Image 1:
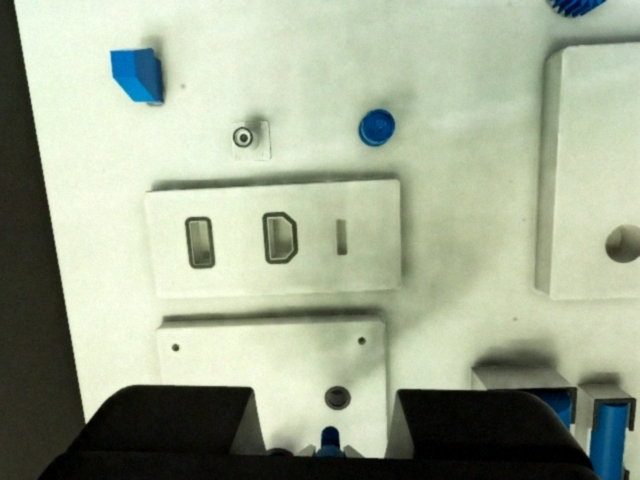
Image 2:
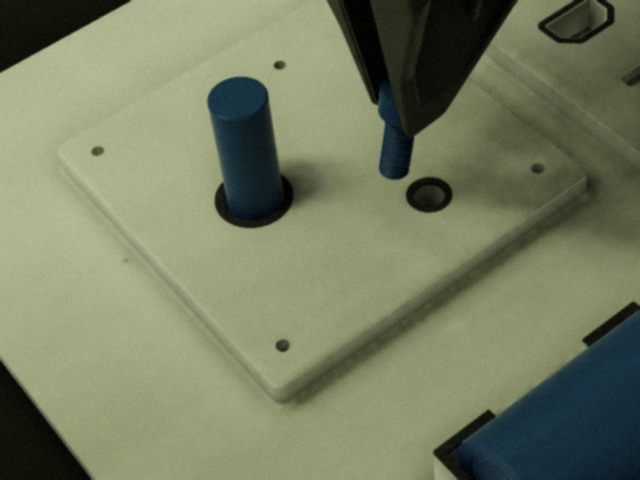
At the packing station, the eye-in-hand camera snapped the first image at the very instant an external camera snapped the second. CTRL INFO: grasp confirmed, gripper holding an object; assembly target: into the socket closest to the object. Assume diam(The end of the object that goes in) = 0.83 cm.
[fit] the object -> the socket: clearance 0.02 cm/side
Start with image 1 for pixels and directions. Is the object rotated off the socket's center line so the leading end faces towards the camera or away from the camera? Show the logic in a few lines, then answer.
Leading end at x=330, y=434
10 mm back along its center line: x=329, y=446
If it were straight, that would be at x=330, y=450
The difference has a component of 3.7 px towards the camera
At about 2.09 px/mm, that's 3.7 / 2.09 = 1.8 mm
Its back end leans asin(1.8 / 10) = 10° that way, so its leading end points away from the camera
So: Away
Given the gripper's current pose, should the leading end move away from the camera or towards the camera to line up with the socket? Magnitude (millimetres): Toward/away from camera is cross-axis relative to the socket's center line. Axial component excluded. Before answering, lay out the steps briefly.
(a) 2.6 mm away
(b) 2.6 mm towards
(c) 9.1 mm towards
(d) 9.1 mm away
Image 1: leading end at x=330, y=434, socket at x=337, y=398
Image 2: leading end at x=393, y=169, socket at x=429, y=194
Let g be the gap along the axis, d the offset away from image 1's camera, and s the offset to the right in image 1
s ≈ -3.6 mm
In image 1 it looks 15.1 mm out along the axis: 0.54 g + 0.84 d + 0.01 s = 15.1
In image 2 it looks 6.9 mm out along the axis: 0.65 g - 0.47 d - 0.61 s = 6.9
Solving: g = 13.8 mm, d = 9.1 mm
So: c
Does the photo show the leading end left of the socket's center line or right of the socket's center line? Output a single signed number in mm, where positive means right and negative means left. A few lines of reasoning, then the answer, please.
Leading end at x=330, y=434, socket at x=337, y=398
Gap along the axis ≈ 13.9 mm
Pushed straight in, it lands at x=330, y=415
Its miss has a component of 7.3 px left
Scale that way ≈ 2.04 px/mm
Offset = 7.3 / 2.04 = 3.6 mm
So: -3.6
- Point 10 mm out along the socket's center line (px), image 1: x=337, y=411
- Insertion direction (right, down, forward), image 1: [0.03, -0.16, 0.99]
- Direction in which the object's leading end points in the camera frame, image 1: [0.04, 0.02, 1.00]
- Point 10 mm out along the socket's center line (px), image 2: x=428, y=170
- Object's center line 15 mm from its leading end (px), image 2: x=399, y=127
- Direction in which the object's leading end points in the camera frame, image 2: [-0.06, 0.70, 0.71]
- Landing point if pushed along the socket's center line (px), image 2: x=395, y=202
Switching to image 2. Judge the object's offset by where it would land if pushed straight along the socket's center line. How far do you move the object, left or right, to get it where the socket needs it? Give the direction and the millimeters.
9.4 mm right
